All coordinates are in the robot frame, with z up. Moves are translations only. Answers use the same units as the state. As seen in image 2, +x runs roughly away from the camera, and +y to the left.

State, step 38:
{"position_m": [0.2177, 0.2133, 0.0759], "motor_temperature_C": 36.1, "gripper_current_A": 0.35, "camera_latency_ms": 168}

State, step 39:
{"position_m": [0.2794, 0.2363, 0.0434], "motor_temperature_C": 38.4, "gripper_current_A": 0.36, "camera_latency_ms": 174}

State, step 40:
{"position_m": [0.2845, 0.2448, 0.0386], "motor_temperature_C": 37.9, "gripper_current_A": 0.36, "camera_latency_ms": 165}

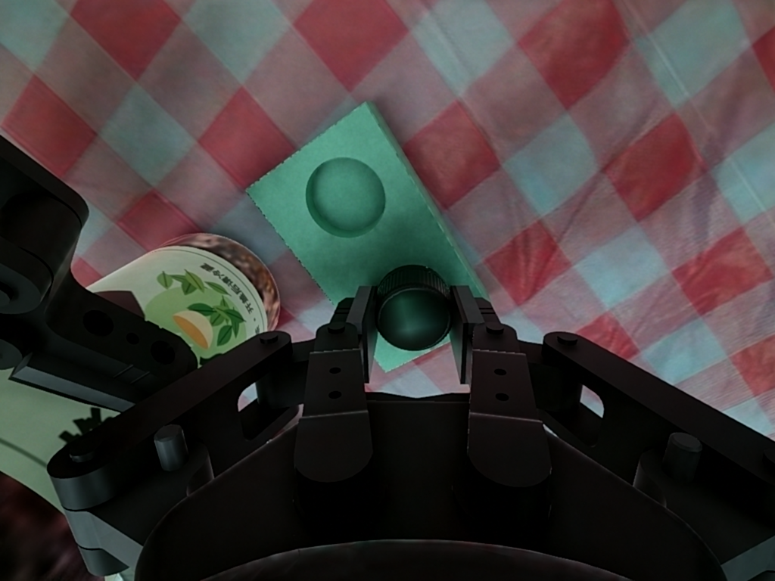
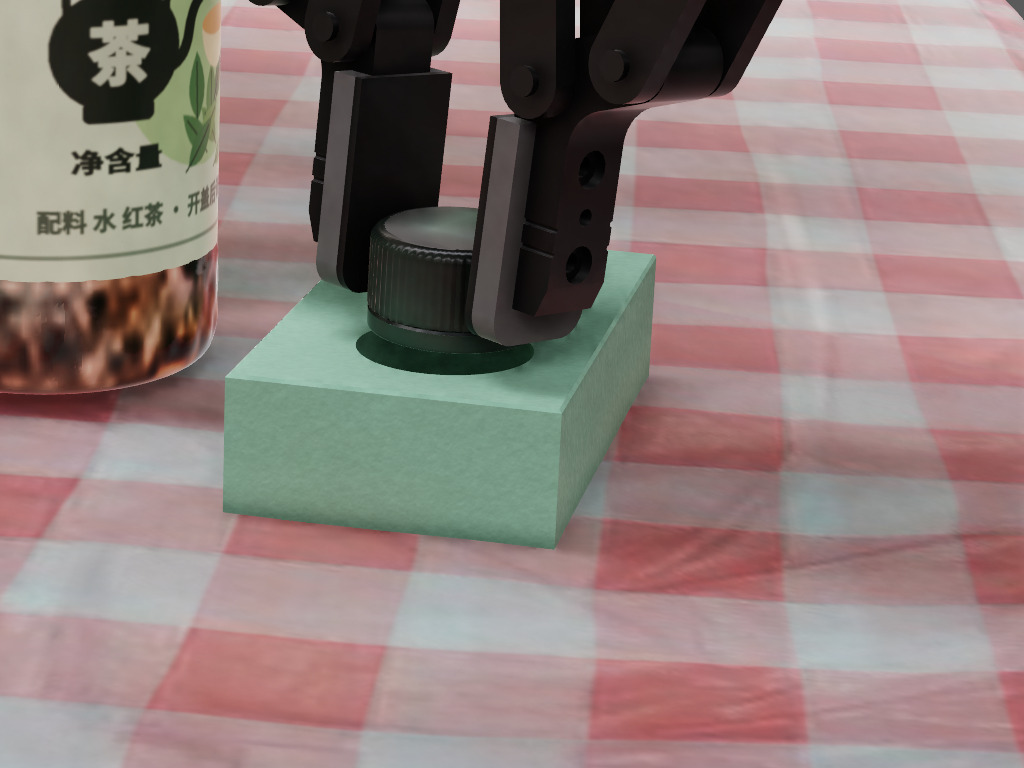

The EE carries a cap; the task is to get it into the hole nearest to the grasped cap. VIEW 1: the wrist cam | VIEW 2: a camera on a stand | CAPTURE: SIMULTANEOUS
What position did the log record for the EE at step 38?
[0.2177, 0.2133, 0.0759]
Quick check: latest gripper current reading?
0.36 A
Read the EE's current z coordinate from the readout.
0.0386 m
